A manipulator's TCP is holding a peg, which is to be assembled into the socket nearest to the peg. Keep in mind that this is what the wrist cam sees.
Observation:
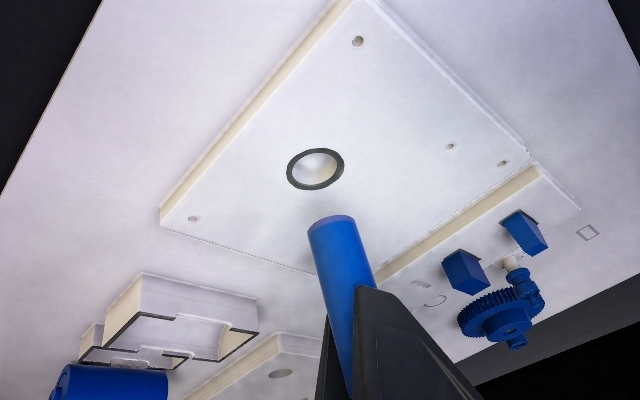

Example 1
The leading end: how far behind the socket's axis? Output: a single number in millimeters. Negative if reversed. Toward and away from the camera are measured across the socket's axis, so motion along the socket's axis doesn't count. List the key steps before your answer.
Leading end at (331, 227), socket at (315, 170)
Gap along the axis ≈ 29.7 mm
Pushed straight in, it lands at (313, 163)
Its miss has a component of 7.3 px toward the viewer
Scale that way ≈ 1.92 px/mm
Offset = 7.3 / 1.92 = 3.8 mm
Answer: -3.8
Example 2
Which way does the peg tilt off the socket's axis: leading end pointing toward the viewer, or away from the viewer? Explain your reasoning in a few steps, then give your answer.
Leading end at (331, 227)
20 mm back along its center line: (348, 285)
If it were straight, that would be at (345, 281)
The difference has a component of 5.3 px away from the viewer
At about 1.66 px/mm, that's 5.3 / 1.66 = 3.2 mm
Its rear end leans asin(3.2 / 20) = 9° that way, so its leading end points toward the viewer
Answer: Toward
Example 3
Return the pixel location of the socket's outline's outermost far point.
(319, 185)
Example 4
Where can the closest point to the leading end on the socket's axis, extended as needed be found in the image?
(332, 234)
